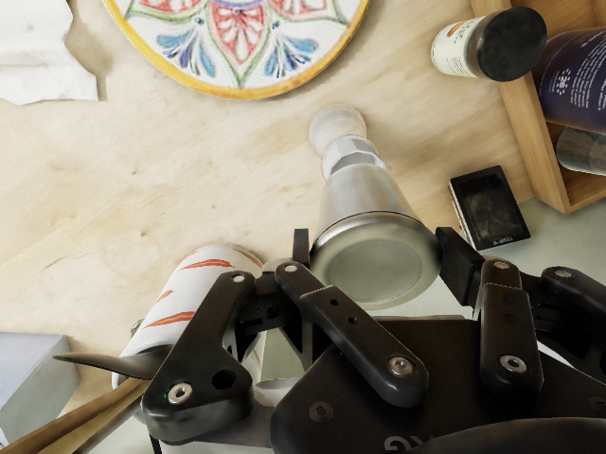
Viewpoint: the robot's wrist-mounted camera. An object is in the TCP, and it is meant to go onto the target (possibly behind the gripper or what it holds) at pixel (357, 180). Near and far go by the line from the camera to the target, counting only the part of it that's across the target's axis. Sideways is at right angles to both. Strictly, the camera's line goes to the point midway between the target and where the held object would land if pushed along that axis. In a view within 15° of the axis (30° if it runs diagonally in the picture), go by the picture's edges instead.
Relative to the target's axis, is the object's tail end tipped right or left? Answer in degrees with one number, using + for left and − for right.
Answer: 6
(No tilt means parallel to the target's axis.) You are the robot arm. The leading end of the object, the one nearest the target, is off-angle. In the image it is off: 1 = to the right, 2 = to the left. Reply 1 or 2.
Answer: 1
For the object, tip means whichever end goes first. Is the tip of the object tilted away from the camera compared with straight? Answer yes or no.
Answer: no
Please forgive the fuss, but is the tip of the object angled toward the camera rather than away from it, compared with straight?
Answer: Yes
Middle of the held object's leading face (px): (358, 196)
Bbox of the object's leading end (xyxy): [320, 162, 398, 226]
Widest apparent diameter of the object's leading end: 79 px
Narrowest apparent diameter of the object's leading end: 62 px
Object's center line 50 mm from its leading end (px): (370, 254)
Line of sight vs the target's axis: 20°
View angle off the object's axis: 36°
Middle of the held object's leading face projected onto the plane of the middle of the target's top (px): (353, 182)
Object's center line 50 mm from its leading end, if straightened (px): (373, 233)
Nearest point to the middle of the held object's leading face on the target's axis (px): (363, 194)
